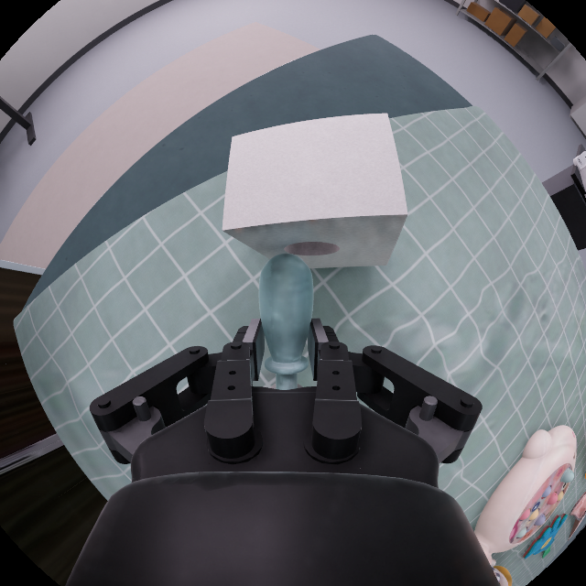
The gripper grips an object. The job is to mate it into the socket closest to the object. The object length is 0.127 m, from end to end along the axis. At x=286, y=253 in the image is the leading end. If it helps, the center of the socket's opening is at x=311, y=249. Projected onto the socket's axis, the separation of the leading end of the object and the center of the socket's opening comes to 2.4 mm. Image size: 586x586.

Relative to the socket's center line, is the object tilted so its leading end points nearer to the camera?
yes

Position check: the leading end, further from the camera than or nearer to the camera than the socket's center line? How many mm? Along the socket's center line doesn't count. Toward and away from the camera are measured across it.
nearer, 0.7 mm

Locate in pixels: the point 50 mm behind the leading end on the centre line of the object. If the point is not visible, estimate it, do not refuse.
x=286, y=338

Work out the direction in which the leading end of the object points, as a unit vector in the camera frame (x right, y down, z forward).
[0.00, -1.00, -0.06]

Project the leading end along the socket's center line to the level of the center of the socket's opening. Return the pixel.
x=286, y=249

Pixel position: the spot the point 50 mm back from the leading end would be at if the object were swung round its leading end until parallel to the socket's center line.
x=286, y=340
